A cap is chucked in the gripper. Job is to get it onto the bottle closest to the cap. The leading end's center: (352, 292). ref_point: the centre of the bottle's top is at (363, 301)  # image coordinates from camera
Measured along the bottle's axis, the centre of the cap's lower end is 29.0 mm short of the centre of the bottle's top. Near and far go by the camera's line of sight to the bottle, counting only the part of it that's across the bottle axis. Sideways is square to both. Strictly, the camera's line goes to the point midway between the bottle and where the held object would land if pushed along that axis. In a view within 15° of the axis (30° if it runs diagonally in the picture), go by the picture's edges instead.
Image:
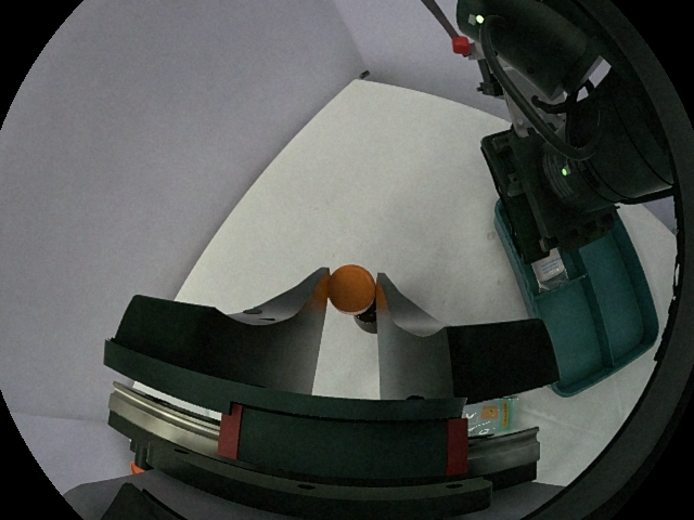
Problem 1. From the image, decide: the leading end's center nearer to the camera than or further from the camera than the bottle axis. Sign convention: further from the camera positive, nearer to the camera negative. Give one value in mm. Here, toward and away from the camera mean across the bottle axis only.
-2
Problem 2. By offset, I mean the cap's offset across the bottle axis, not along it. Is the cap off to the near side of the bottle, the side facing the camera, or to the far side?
near
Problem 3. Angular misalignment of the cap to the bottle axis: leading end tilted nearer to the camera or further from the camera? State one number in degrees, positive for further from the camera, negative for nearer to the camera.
19
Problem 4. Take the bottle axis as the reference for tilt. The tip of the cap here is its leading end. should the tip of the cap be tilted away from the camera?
no
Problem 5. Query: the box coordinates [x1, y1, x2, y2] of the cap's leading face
[329, 269, 375, 315]
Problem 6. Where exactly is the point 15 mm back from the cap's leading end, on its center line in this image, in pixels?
(351, 288)
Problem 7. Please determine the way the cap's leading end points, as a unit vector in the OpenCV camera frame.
[0.05, 0.27, 0.96]
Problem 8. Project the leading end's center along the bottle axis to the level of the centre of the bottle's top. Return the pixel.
(366, 299)
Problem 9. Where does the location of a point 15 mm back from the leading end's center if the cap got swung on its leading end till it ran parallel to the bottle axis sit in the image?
(342, 287)
